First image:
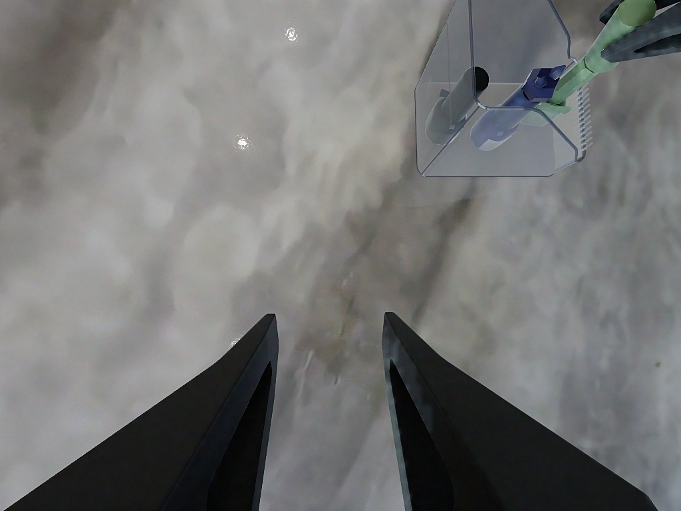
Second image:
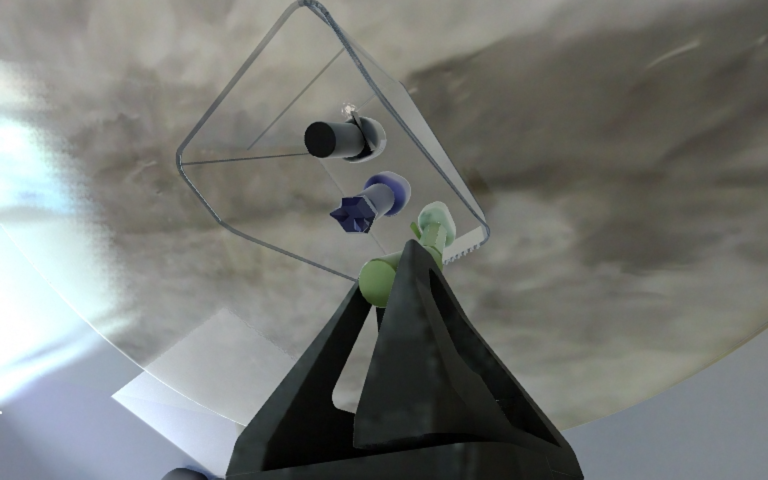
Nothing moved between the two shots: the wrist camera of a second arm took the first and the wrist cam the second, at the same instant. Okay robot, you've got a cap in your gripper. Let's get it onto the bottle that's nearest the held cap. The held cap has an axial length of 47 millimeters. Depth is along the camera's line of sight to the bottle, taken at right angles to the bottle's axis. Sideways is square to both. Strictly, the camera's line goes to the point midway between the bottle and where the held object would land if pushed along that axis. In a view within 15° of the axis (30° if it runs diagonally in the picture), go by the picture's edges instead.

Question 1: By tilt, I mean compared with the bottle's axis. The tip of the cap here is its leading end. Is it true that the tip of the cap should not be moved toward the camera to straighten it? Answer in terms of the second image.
No

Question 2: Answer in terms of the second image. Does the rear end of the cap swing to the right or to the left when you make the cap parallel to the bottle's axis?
right

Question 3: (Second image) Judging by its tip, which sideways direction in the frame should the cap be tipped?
Left

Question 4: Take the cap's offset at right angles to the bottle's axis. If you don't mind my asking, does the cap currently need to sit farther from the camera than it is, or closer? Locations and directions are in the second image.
closer

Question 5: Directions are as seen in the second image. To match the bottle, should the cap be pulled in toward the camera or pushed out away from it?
Pulled in
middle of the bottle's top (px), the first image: x=594, y=61
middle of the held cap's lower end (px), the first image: x=602, y=57
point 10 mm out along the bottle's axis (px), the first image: x=605, y=52
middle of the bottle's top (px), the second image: x=427, y=258
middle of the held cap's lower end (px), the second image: x=423, y=265
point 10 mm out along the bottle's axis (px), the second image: x=425, y=266
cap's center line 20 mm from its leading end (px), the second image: x=408, y=271
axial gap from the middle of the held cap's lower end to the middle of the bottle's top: 7.0 mm
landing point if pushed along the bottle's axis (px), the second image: x=425, y=259
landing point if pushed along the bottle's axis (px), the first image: x=594, y=64
